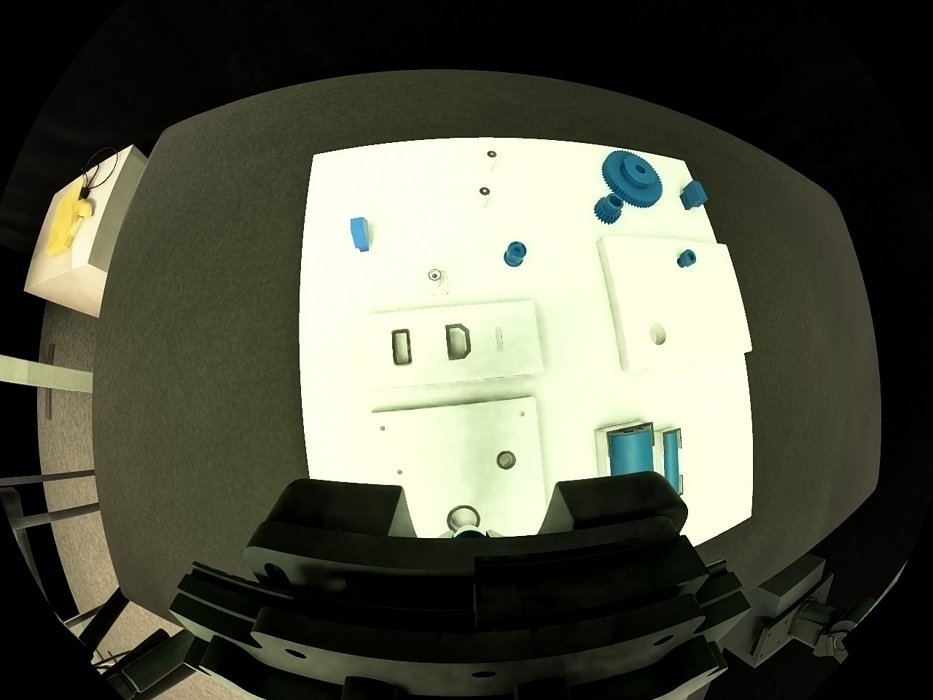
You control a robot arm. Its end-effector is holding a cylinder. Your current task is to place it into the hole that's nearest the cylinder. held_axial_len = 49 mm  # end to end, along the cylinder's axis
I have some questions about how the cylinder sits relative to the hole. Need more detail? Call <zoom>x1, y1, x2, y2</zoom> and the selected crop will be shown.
<zoom>430, 480, 530, 580</zoom>
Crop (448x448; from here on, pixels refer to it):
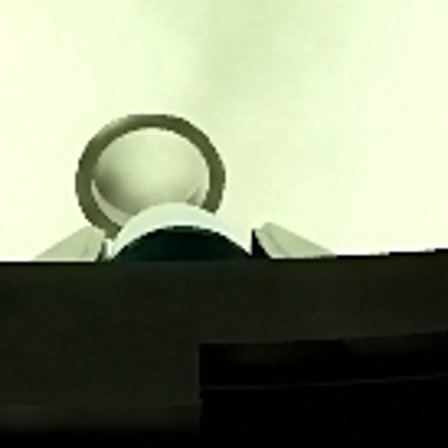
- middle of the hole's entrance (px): (150, 182)
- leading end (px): (175, 265)
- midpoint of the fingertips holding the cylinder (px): (171, 257)
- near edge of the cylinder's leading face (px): (162, 204)
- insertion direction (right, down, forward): [-0.07, 0.16, 0.98]
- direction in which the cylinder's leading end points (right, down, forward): [-0.01, 0.46, 0.89]
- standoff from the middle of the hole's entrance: 36.5 mm
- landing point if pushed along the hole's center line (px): (155, 171)
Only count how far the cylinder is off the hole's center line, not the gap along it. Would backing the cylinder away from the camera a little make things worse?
No
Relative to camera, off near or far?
Near
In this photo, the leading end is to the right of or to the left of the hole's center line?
right
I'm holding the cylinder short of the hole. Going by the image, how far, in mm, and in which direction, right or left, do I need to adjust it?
1.0 mm, left
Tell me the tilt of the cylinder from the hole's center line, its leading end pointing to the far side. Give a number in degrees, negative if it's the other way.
18
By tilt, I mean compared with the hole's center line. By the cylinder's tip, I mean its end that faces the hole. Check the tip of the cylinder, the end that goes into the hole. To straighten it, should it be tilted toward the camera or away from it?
Toward the camera
